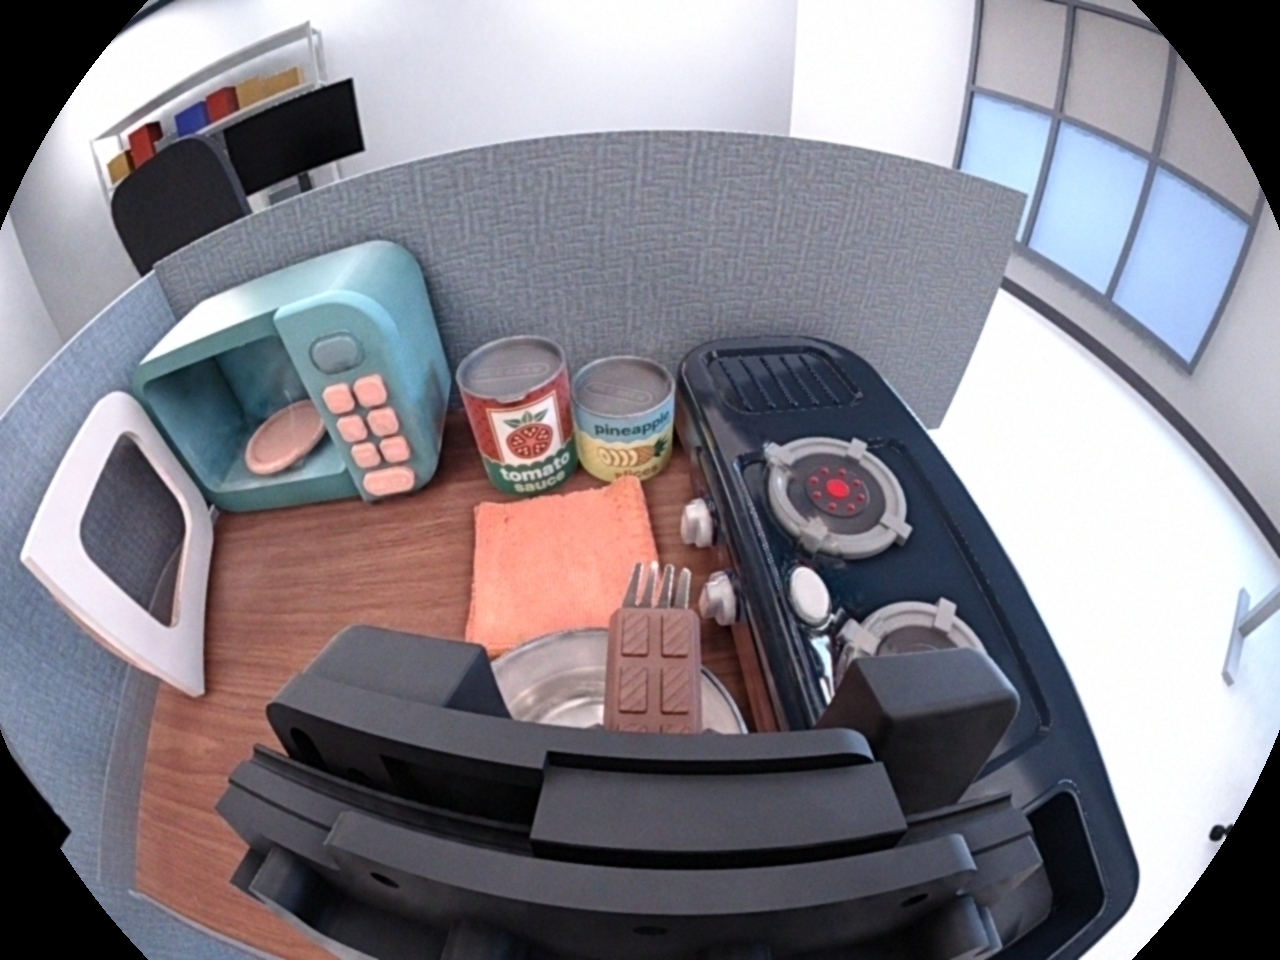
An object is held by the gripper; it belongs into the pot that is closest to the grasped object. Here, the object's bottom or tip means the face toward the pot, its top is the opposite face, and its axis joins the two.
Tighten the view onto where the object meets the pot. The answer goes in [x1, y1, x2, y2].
[100, 170, 890, 960]
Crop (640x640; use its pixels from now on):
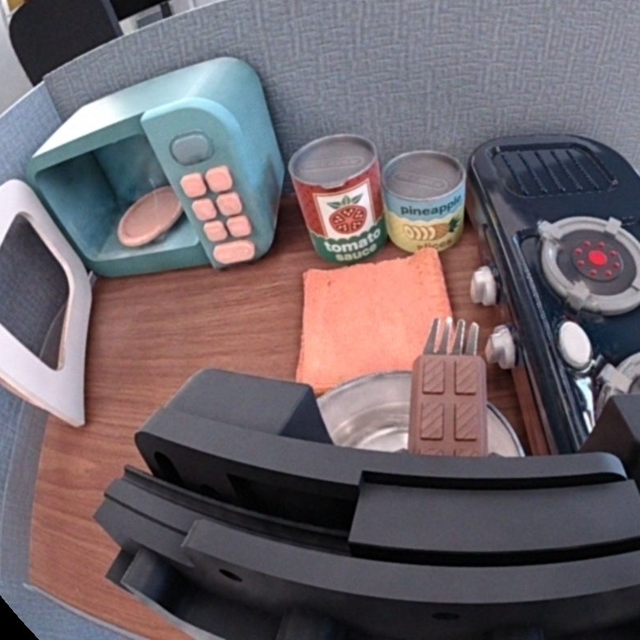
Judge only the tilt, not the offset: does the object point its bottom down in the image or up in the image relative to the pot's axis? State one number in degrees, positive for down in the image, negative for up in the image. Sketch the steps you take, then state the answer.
Bottom at x=448, y=428
10 mm back along its center line: x=448, y=422
If it were straight, that would be at x=448, y=422
The difference has a component of 0.2 px down in the image
At about 2.23 px/mm, that's 0.2 / 2.23 = 0.1 mm
Its top leans asin(0.1 / 10) = 1° that way, so its bottom points up in the image
Final answer: -1
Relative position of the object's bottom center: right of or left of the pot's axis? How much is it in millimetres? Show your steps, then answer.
Bottom at x=448, y=428, pot at x=397, y=483
Gap along the axis ≈ 13.2 mm
Pushed straight in, it lands at x=447, y=436
Its miss has a component of 49.7 px right
Scale that way ≈ 2.19 px/mm
Offset = 49.7 / 2.19 = 22.7 mm
Final answer: 22.7 mm right
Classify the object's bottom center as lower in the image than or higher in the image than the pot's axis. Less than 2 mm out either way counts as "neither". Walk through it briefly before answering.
Bottom at x=448, y=428, pot at x=397, y=483
Gap along the axis ≈ 13.2 mm
Pushed straight in, it lands at x=447, y=436
Its miss has a component of 47.7 px up in the image
Scale that way ≈ 2.04 px/mm
Offset = 47.7 / 2.04 = 23.4 mm
Final answer: Higher
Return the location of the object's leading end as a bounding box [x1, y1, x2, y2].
[404, 360, 488, 502]
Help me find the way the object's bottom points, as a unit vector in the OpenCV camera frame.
[-0.01, 0.67, 0.74]
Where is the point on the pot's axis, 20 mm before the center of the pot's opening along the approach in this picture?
x=392, y=476
